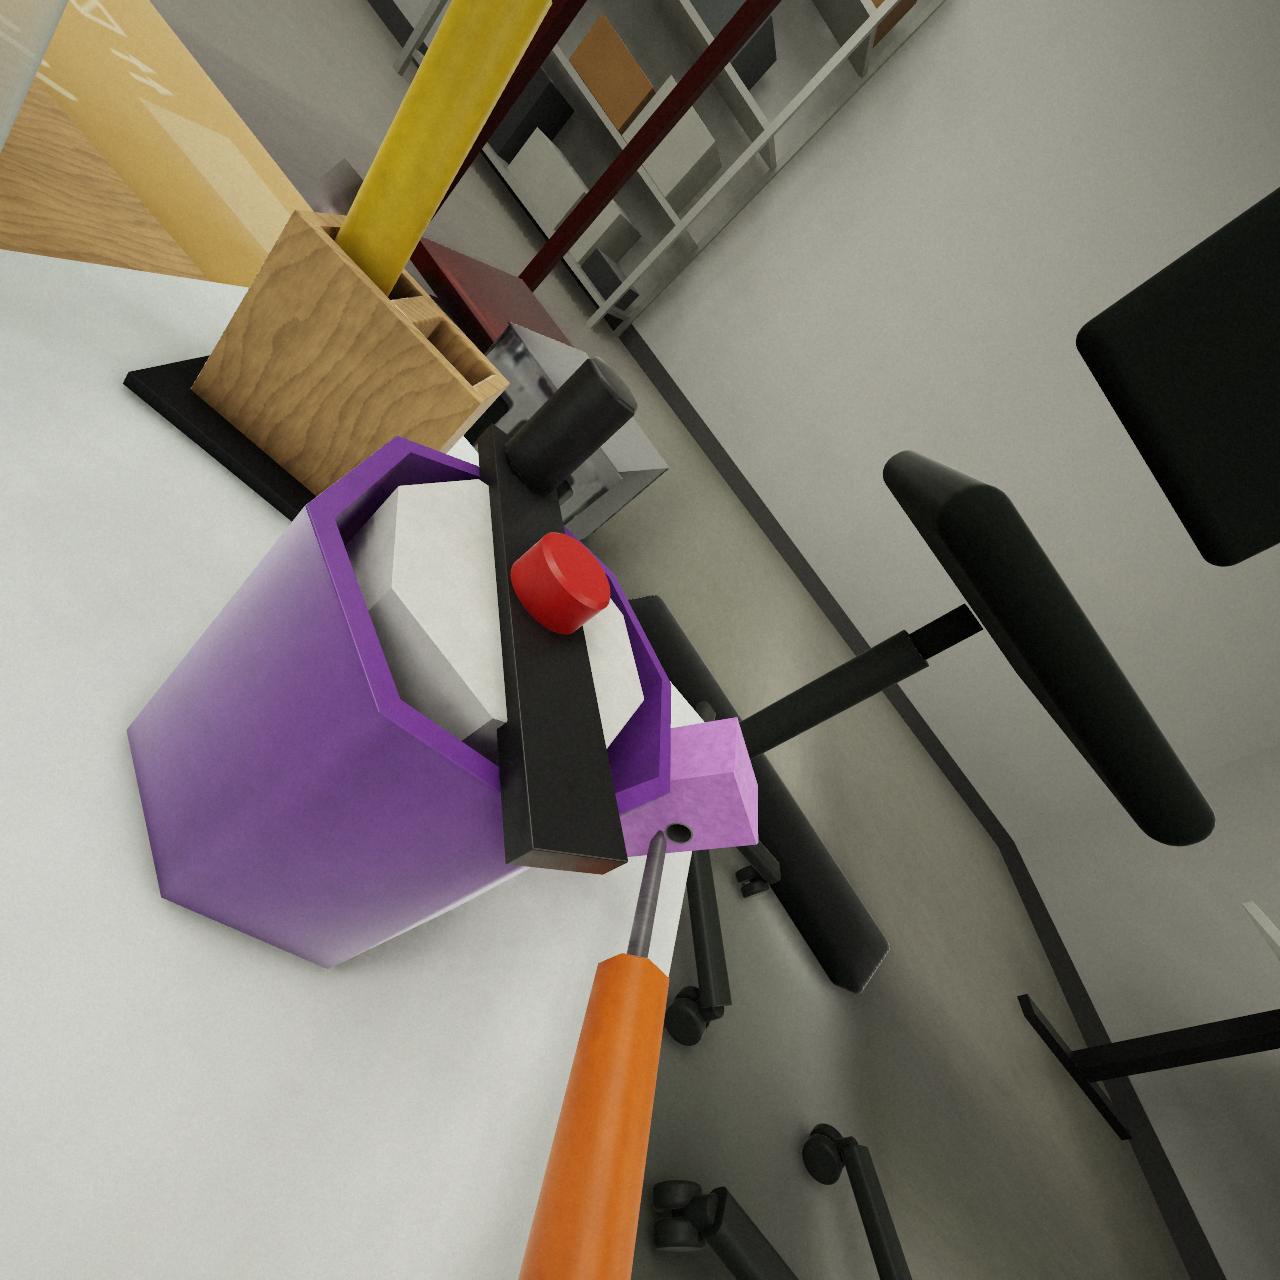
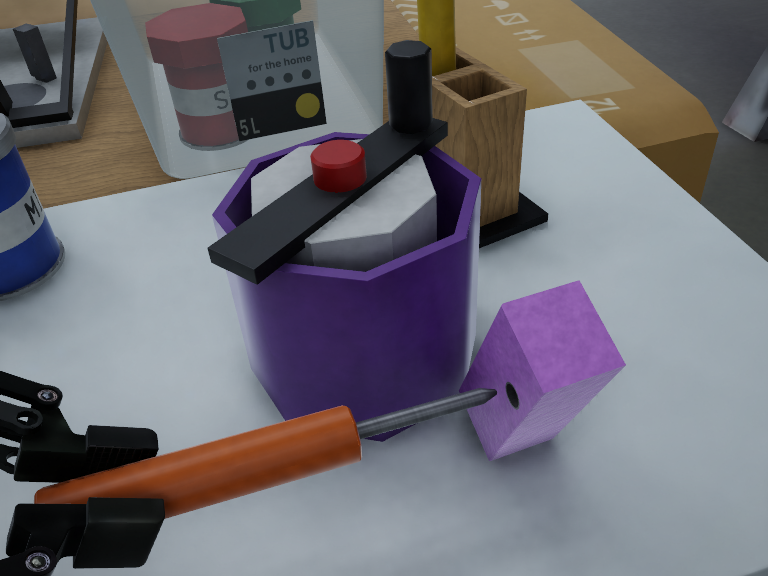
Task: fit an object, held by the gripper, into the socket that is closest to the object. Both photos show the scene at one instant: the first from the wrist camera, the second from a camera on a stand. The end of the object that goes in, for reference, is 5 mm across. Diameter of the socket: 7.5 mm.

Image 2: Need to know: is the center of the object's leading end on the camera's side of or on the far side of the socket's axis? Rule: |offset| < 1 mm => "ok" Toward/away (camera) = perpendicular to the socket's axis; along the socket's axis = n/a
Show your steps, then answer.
Image 2: leading end at (496, 391), socket at (512, 395)
Image 1: leading end at (660, 832), socket at (678, 833)
Let g be the gap along the axis, d the offset away from image 2's camera, and s the offset downward in image 2
s ≈ -2.6 mm
In image 2 it looks 4.1 mm out along the axis: 0.94 g + 0.35 d = 4.1
In image 1 it looks -5.3 mm across the axis (right is positive): -0.99 d + 0.15 s = -5.3
Solving: g = 2.5 mm, d = 5.0 mm
Answer: far side

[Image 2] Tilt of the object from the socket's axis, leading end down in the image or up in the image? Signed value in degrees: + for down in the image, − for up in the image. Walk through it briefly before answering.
Leading end at (496, 391)
50 mm back along its center line: (337, 436)
If it were straight, that would be at (339, 444)
The difference has a component of 7.9 px up in the image
At about 3.55 px/mm, that's 7.9 / 3.55 = 2.2 mm
Its rear end leans asin(2.2 / 50) = 3° that way, so its leading end points down in the image
Answer: 3
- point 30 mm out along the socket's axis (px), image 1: (664, 922)
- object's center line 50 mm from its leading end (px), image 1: (629, 998)
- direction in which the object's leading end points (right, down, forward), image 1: [0.17, -0.42, 0.89]
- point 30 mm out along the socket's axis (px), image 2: (418, 427)
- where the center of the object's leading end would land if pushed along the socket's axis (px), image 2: (503, 389)
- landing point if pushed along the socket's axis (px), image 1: (661, 825)

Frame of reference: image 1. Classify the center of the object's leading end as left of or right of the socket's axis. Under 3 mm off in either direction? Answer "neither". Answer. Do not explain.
left

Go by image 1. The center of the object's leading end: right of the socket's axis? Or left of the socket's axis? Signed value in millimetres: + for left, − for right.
5.3
